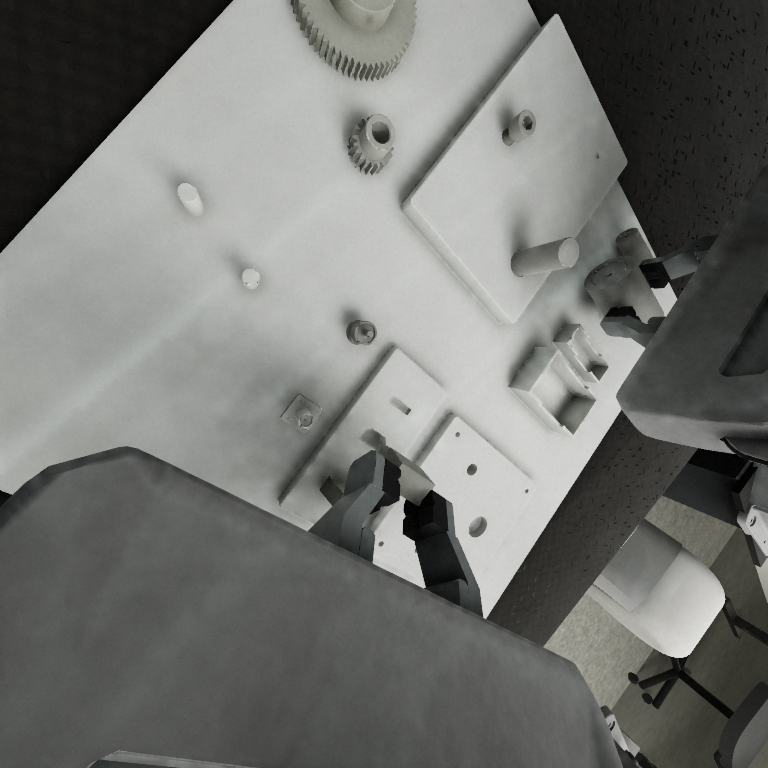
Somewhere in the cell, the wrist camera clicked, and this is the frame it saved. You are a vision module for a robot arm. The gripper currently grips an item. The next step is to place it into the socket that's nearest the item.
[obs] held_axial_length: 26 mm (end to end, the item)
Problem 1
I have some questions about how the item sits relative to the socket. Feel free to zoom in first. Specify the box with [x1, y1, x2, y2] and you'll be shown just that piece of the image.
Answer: [330, 390, 430, 490]
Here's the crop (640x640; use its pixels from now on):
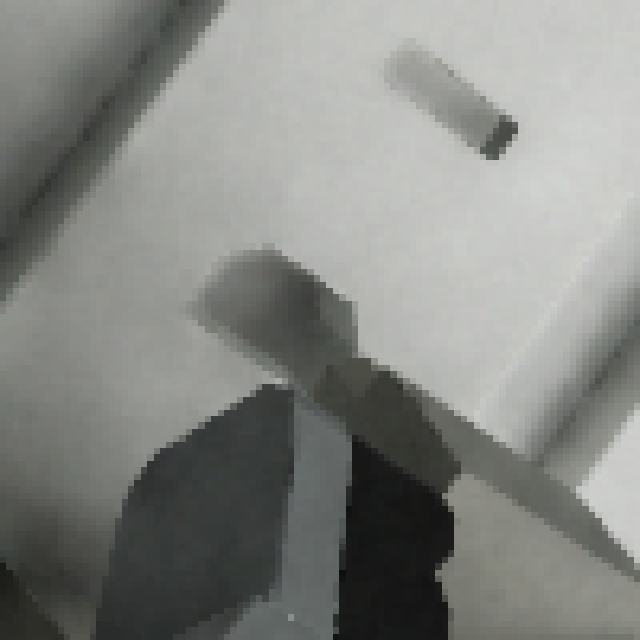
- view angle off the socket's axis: 29 degrees
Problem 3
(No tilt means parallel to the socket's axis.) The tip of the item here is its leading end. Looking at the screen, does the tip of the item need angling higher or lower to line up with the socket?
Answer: Lower
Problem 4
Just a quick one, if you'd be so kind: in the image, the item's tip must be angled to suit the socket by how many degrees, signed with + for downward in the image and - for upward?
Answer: +4°
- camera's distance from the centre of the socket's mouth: 20.2 cm
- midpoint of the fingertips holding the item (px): (467, 570)
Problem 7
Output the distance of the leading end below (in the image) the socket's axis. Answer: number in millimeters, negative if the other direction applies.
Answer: -4
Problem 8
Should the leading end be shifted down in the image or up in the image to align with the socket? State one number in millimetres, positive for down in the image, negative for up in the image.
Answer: 4
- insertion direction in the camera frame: [-0.38, -0.17, 0.91]
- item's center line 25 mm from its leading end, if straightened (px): (535, 572)
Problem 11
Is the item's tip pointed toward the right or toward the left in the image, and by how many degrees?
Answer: Toward the right, 4°
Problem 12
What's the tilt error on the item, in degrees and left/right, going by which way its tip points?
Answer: 4° right
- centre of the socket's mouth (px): (283, 317)
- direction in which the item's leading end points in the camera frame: [-0.31, -0.25, 0.92]
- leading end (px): (391, 432)
